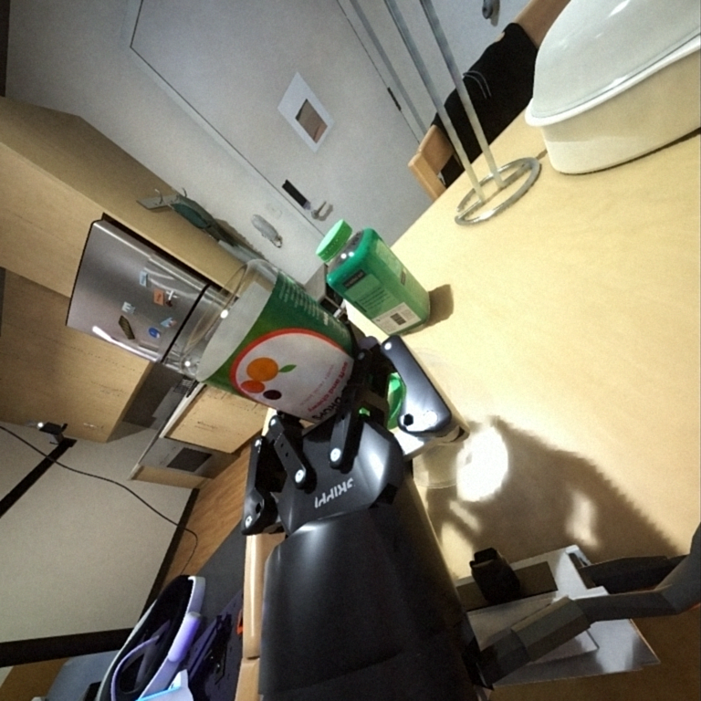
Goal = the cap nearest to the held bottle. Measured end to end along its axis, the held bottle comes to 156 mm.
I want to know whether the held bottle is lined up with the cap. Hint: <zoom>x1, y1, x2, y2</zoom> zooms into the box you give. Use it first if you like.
<zoom>230, 220, 520, 510</zoom>
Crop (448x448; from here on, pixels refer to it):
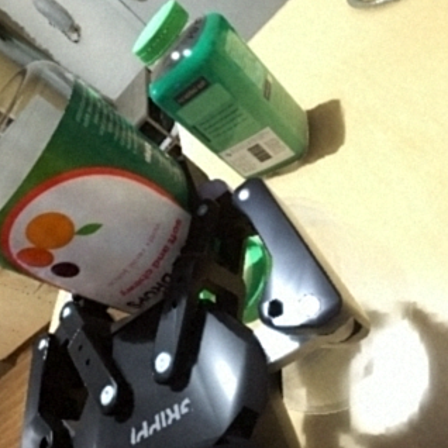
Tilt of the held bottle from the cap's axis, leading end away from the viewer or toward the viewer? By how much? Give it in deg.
Away, 8 degrees
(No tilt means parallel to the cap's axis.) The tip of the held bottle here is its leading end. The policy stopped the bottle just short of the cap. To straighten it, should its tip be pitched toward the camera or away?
Its tip should be pitched toward the camera.
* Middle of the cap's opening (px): [231, 274]
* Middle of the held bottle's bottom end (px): [218, 277]
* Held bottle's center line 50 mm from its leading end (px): [167, 247]
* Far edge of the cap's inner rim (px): [208, 261]
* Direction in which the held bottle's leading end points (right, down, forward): [0.64, 0.48, 0.61]
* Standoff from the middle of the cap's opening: 11 mm
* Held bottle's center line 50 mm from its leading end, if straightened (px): [161, 244]
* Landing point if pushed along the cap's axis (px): [230, 284]
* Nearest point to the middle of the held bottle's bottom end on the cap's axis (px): [220, 267]
